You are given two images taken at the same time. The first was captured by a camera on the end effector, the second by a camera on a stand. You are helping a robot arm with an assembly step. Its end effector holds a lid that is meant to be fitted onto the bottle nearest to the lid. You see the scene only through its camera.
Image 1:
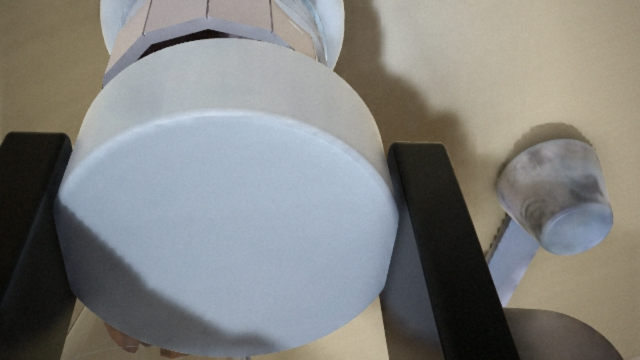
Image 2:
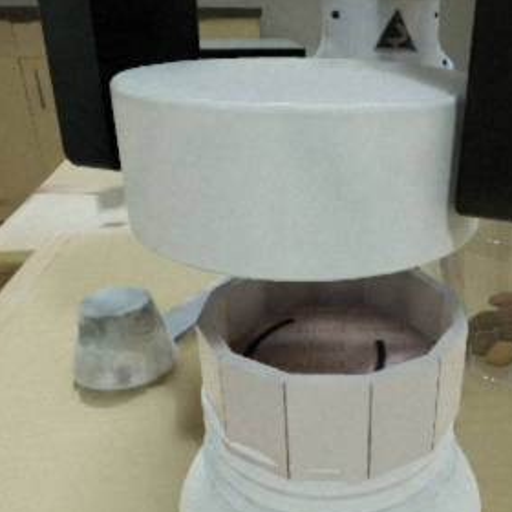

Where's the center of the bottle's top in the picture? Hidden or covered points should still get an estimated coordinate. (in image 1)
(216, 124)

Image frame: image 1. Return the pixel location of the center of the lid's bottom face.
(234, 174)

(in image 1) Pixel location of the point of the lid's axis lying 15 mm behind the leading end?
(231, 246)

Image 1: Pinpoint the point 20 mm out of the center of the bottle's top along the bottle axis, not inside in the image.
(212, 204)

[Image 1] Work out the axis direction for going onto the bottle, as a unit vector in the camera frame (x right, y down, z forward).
[-0.10, -0.64, 0.77]

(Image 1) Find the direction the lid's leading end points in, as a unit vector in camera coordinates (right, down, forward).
[-0.08, -0.63, 0.77]

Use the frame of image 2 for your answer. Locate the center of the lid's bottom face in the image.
(307, 208)

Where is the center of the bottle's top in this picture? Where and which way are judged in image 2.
(333, 306)

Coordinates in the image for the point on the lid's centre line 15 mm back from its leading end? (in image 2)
(306, 89)

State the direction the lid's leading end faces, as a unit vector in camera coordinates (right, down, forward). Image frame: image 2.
[-0.02, 0.90, 0.43]

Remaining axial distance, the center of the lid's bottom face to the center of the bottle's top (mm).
15 mm

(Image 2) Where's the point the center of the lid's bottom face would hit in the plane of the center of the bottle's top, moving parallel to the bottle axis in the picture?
(309, 307)

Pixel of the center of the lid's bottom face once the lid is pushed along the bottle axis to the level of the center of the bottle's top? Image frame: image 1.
(235, 117)

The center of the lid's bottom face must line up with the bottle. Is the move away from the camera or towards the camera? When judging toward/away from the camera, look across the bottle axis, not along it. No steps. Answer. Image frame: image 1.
away

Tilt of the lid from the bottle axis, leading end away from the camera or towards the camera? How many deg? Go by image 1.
0°

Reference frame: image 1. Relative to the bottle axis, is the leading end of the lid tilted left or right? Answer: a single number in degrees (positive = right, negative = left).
1
